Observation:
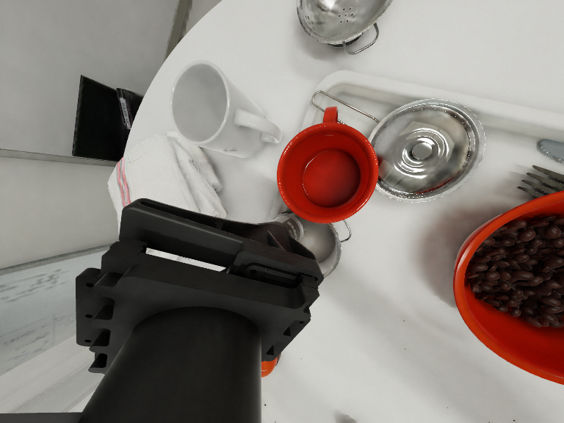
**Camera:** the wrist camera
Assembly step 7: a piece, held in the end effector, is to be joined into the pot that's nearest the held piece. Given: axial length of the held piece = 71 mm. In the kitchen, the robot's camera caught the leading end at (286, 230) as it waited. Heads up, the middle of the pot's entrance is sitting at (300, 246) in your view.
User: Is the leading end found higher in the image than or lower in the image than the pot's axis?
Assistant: Higher
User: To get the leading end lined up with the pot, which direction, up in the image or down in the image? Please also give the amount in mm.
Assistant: 20.1 mm down
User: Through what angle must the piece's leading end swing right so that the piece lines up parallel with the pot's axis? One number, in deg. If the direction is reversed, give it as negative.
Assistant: -5
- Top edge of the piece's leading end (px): (286, 213)
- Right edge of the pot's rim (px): (337, 250)
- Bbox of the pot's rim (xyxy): [268, 211, 337, 279]
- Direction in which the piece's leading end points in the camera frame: [0.42, -0.18, 0.89]
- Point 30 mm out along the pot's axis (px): (294, 255)
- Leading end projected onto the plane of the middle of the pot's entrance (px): (288, 229)
